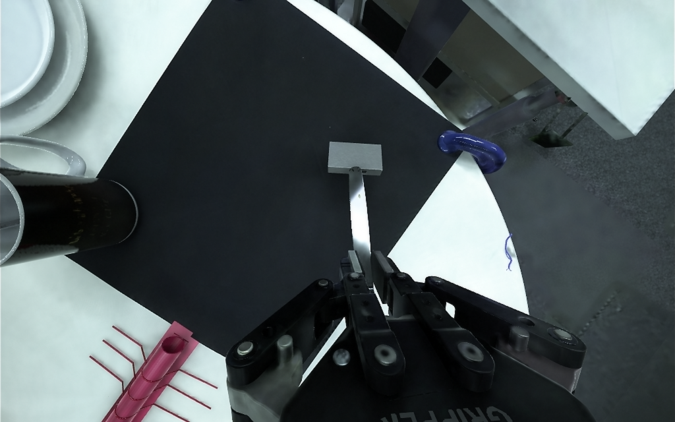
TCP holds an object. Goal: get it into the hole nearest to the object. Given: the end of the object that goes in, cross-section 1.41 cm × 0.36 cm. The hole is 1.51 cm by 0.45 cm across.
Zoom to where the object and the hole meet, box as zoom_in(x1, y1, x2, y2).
zoom_in(300, 140, 400, 240)
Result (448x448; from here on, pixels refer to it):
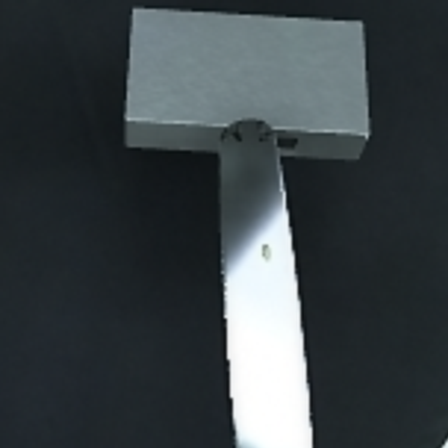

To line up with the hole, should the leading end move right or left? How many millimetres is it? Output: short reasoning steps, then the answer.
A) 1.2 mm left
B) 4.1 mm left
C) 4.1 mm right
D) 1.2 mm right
Leading end at (246, 124), hole at (264, 141)
Gap along the axis ≈ 2.1 mm
Pushed straight in, it lands at (246, 116)
Its miss has a component of 18.1 px left
Scale that way ≈ 4.39 px/mm
Offset = 18.1 / 4.39 = 4.1 mm
=> C

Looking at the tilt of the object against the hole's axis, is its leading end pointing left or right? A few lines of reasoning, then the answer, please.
Leading end at (246, 124)
50 mm back along its center line: (265, 326)
If it were straight, that would be at (245, 330)
The difference has a component of 20.2 px right
At about 5.02 px/mm, that's 20.2 / 5.02 = 4.0 mm
Its tail end leans asin(4.0 / 50) = 5° that way, so its leading end points left
=> left

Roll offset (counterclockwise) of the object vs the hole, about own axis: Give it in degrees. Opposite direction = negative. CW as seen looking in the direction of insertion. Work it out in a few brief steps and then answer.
Across its leading end, its midline runs from (226, 126) to (266, 121)
Matched to the hole, that would run from (226, 124) to (266, 124)
So it's rolled about 12° counterclockwise
=> 12

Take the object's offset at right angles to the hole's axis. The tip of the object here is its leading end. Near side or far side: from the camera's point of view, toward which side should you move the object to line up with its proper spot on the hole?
Far side

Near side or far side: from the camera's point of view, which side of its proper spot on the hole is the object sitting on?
Near side
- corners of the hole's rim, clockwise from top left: (233, 134), (298, 138), (294, 149), (231, 145)
